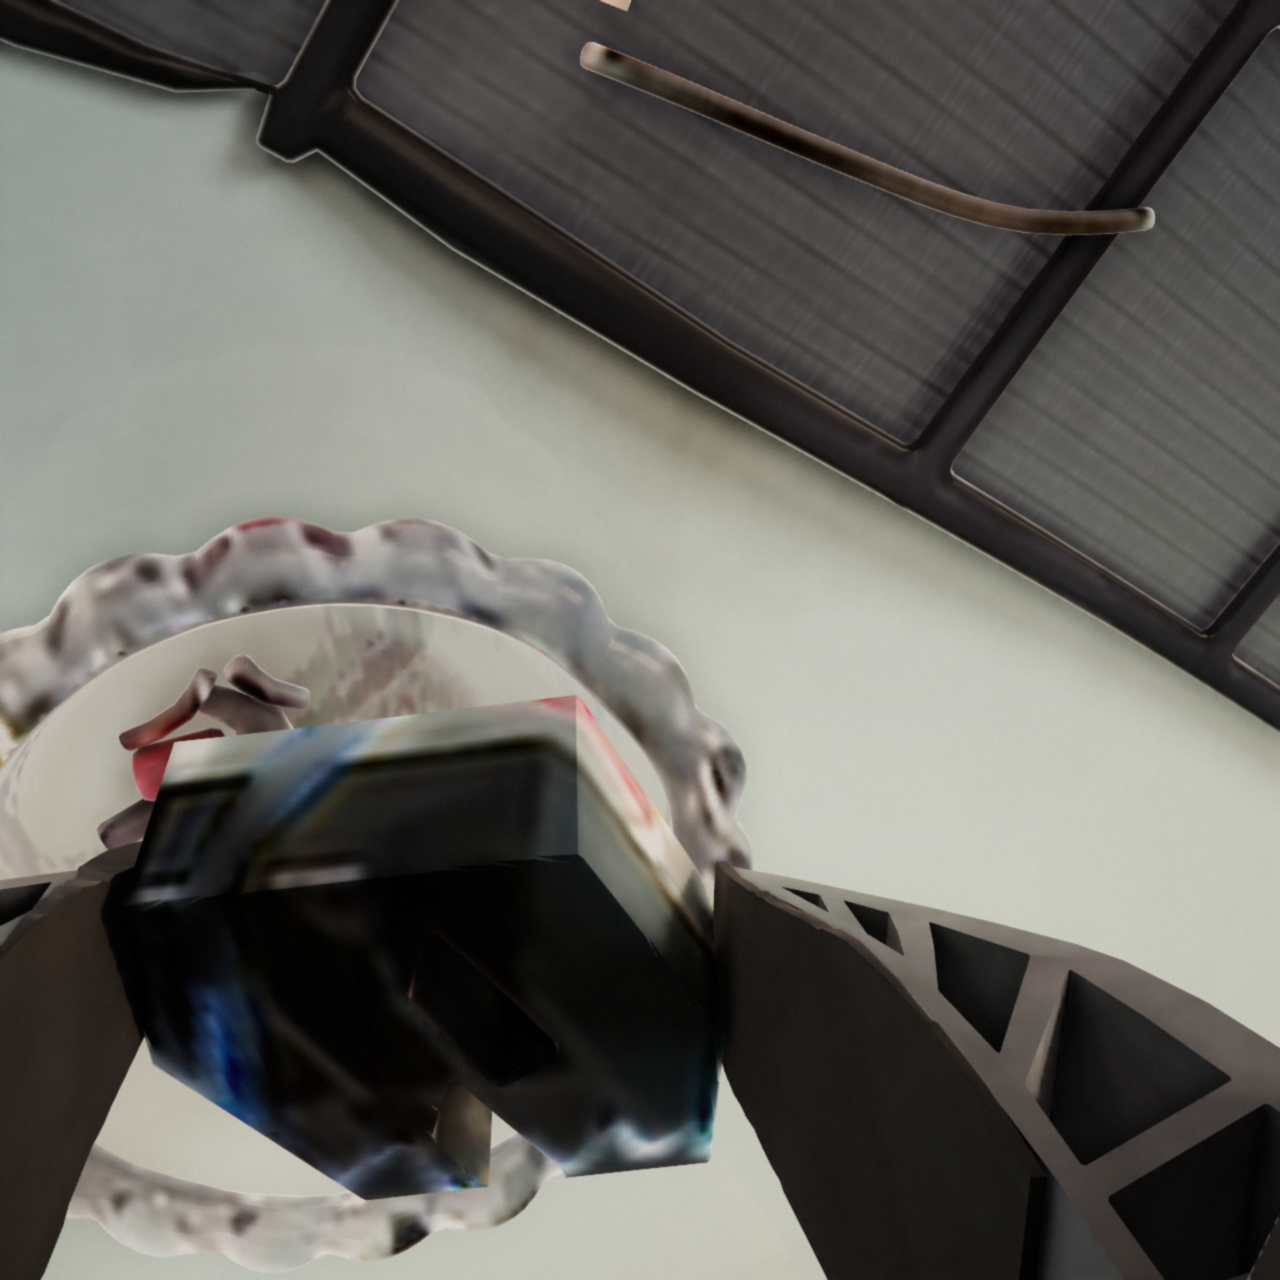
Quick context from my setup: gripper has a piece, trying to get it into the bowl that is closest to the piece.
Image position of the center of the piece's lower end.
x=458, y=897
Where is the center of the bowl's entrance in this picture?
x=342, y=952
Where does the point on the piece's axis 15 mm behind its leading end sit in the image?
x=456, y=1040
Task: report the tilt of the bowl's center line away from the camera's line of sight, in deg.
38.3°
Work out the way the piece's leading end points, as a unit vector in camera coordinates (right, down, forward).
[-0.09, -0.66, 0.75]
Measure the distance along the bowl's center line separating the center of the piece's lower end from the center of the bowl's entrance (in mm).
10 mm
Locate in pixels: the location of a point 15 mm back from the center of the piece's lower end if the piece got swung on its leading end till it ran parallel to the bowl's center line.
x=482, y=1005
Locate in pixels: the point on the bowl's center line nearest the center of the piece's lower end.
x=348, y=1020
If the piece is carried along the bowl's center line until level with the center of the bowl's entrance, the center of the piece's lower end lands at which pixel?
x=445, y=835
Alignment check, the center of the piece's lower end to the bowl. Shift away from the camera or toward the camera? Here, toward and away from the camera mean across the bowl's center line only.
Away
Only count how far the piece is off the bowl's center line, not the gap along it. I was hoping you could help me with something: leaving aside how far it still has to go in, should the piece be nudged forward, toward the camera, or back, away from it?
back
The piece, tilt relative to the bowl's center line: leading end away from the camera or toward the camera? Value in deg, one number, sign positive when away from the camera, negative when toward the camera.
-14.8
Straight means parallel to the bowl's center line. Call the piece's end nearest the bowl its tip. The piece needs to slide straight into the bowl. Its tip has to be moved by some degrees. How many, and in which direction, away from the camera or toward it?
14.8 degrees, away from the camera.
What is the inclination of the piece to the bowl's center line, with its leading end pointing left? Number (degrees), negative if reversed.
-9.3
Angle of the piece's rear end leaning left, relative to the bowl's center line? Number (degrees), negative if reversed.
+9.3
